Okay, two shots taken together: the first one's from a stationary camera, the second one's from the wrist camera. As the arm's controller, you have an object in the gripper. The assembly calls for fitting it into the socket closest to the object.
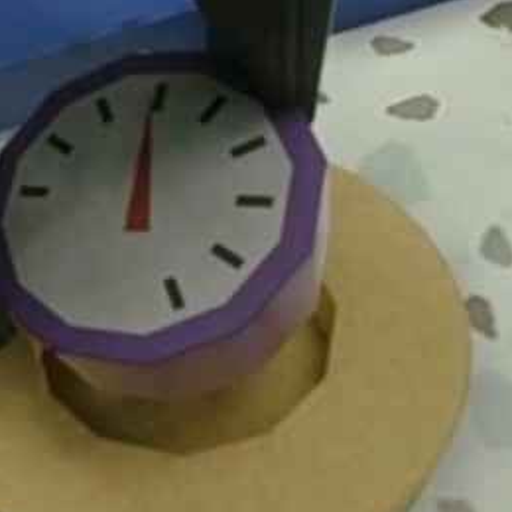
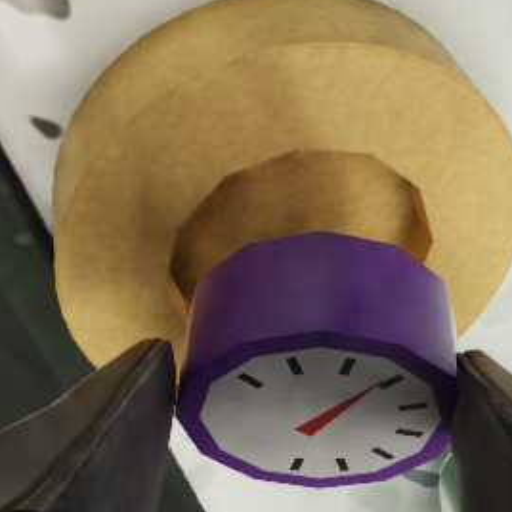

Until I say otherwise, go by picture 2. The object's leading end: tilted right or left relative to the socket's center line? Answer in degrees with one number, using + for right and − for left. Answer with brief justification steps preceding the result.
Leading end at (320, 321)
20 mm back along its center line: (320, 419)
If it were straight, that would be at (351, 405)
The difference has a component of 34.3 px left
At about 6.19 px/mm, that's 34.3 / 6.19 = 5.5 mm
Its rear end leans asin(5.5 / 20) = 16° that way, so its leading end points right
=> 16

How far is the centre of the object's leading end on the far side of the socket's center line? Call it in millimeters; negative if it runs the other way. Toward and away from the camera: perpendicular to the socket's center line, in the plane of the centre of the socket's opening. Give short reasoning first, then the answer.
Picture 2: leading end at (320, 321), socket at (302, 263)
Picture 1: leading end at (166, 257), socket at (176, 317)
Let g be the gap along the axis, d the offset away from picture 2's camera, and s the offset to the right in picture 2
s ≈ -0.6 mm
In picture 2 it looks 10.8 mm out along the axis: 0.67 g + 0.74 d = 10.8
In picture 1 it looks 9.5 mm out along the axis: 0.57 g - 0.6 d + 0.55 s = 9.5
Solving: g = 16.7 mm, d = -0.5 mm
=> -0.5

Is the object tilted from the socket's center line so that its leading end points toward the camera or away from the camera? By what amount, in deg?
Toward, 4°
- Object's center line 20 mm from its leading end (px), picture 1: (137, 196)
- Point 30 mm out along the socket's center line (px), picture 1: (166, 196)
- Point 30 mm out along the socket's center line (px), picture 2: (344, 376)
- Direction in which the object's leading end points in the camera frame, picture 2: [0.02, -0.72, 0.69]
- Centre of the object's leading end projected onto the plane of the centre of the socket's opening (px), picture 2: (299, 262)
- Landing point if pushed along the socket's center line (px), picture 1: (172, 317)
